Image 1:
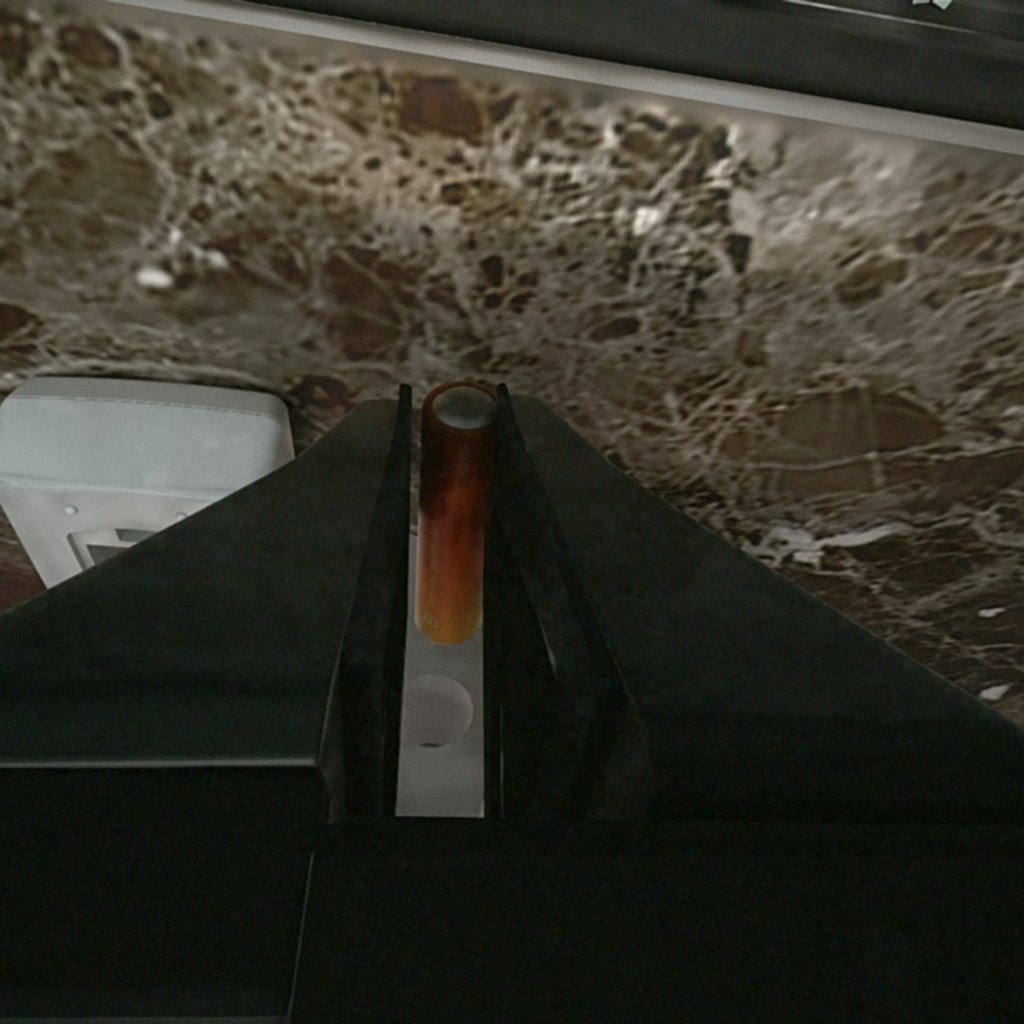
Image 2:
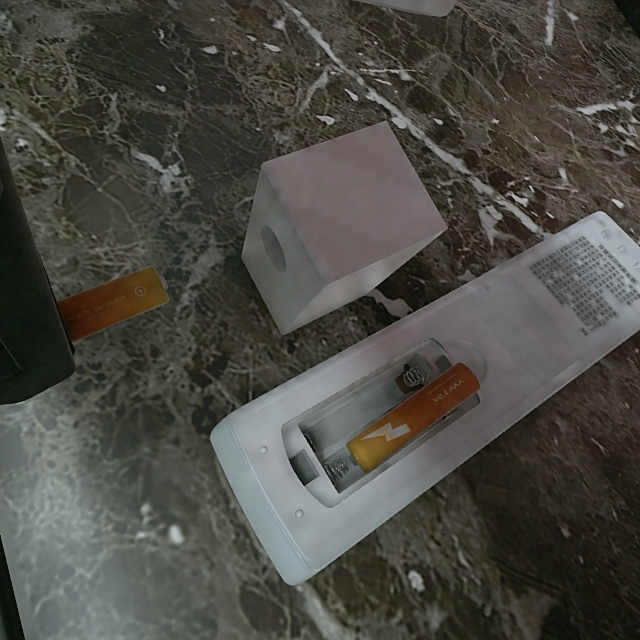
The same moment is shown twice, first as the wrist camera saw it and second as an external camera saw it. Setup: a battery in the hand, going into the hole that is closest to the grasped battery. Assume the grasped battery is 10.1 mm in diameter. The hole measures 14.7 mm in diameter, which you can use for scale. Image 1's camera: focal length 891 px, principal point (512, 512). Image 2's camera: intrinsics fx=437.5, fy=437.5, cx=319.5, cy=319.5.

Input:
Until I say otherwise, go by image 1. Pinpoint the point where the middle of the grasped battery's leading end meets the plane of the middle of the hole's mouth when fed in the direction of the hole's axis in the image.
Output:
(441, 722)
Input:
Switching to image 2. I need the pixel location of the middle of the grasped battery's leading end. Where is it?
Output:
(165, 281)
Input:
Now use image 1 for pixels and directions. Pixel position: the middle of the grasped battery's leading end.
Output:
(448, 623)
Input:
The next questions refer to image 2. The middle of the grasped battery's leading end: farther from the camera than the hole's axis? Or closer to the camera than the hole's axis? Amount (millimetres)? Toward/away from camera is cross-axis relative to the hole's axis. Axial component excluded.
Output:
closer, 1 mm
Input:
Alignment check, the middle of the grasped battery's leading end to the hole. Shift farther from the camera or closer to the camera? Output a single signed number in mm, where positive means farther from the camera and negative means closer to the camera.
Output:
1
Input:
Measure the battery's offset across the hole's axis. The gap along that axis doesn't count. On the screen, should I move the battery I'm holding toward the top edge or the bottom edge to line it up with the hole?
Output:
bottom
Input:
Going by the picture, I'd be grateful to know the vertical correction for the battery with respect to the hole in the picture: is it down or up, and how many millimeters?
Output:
Down, 3 mm
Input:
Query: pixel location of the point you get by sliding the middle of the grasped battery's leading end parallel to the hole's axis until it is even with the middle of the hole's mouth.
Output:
(270, 238)
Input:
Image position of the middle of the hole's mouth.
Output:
(273, 249)
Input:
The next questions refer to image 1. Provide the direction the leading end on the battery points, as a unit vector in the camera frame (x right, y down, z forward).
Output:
[-0.10, 0.68, 0.73]
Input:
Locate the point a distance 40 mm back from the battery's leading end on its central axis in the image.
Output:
(463, 428)
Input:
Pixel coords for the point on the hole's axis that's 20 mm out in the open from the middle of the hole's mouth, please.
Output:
(434, 646)
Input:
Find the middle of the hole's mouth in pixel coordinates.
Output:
(432, 709)
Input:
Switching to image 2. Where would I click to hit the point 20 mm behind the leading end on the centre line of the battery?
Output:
(85, 313)
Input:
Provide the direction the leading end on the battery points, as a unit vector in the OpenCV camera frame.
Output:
[0.85, -0.41, 0.32]
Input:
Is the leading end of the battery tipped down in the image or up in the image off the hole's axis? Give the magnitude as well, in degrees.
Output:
0°
